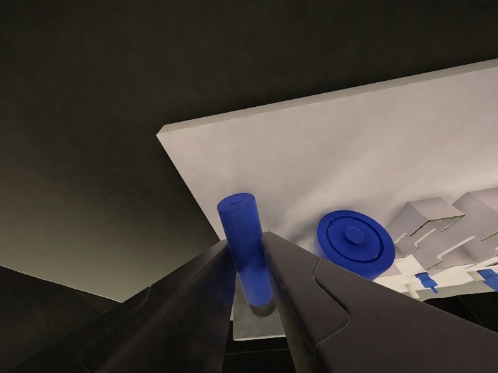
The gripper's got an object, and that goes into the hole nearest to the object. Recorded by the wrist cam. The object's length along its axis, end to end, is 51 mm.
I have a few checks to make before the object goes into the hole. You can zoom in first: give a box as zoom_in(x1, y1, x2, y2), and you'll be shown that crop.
zoom_in(160, 173, 360, 373)
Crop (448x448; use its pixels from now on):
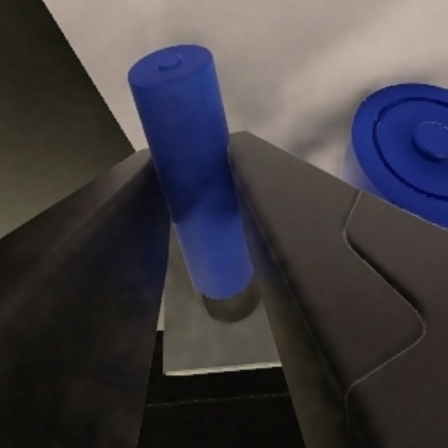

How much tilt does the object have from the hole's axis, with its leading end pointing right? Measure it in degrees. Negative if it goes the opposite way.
+2

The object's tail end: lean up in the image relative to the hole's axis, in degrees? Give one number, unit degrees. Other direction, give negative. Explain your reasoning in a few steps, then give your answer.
Leading end at (222, 264)
50 mm back along its center line: (168, 62)
If it were straight, that would be at (167, 164)
The difference has a component of 115.9 px up in the image
At about 6.11 px/mm, that's 115.9 / 6.11 = 19.0 mm
Its tail end leans asin(19.0 / 50) = 22° that way, so its leading end points down in the image
So: +22

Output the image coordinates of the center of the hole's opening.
(227, 275)

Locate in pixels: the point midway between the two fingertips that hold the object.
(204, 153)

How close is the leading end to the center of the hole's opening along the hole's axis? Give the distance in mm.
Unclear when looking along the axis: probably 6 to 17 mm. A look from the side would help.

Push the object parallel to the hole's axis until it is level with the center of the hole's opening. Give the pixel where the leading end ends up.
(228, 274)

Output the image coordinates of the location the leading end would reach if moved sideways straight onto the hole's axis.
(221, 265)
